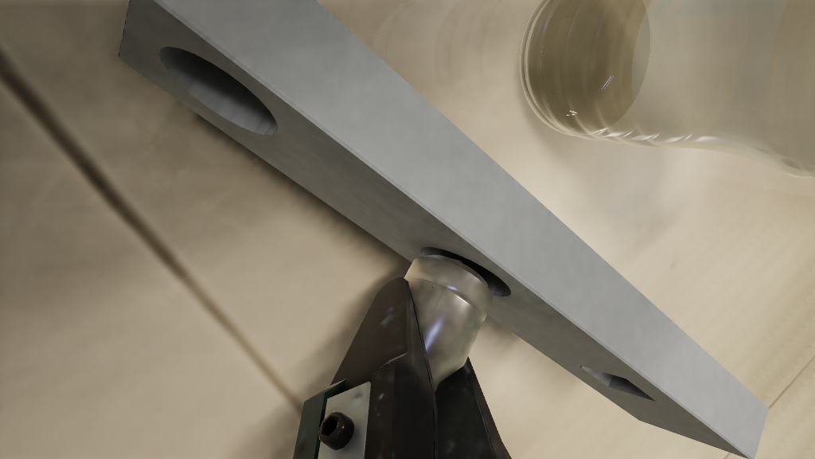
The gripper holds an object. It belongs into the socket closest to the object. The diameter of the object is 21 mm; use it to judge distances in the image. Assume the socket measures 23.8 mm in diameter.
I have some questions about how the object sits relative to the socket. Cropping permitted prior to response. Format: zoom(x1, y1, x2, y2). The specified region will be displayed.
zoom(370, 170, 570, 370)
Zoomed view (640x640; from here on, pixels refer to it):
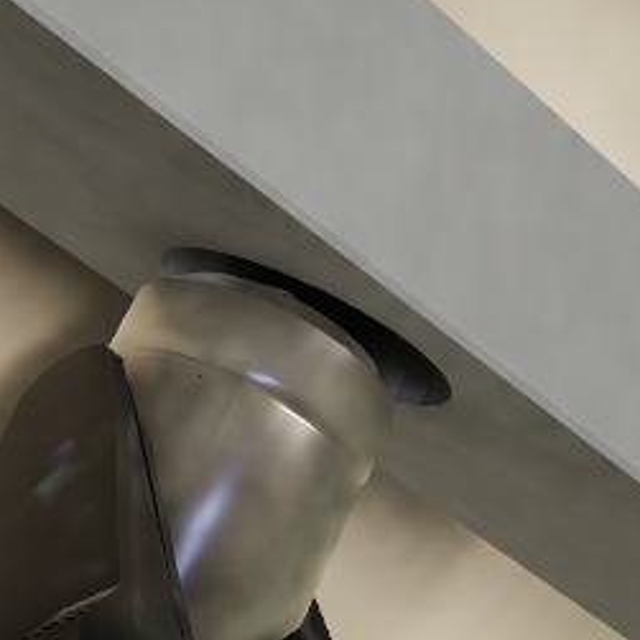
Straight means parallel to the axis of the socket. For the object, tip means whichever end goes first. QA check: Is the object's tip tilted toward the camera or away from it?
The tip is tilted 9° away from the camera.
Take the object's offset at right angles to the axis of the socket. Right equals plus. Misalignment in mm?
-1.6 mm
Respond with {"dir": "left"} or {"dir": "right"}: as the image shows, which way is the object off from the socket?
{"dir": "left"}
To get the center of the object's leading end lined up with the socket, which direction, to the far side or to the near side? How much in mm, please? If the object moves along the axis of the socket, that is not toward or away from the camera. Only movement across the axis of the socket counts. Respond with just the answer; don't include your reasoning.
0.2 mm to the near side
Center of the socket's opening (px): (302, 328)
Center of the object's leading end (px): (273, 339)
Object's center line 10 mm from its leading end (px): (215, 453)
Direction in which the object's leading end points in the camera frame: [0.45, -0.79, 0.41]
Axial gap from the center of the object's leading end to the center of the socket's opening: 1.7 mm
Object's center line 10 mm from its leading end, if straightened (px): (214, 458)
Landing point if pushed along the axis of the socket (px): (282, 319)
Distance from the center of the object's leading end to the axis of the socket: 1.7 mm
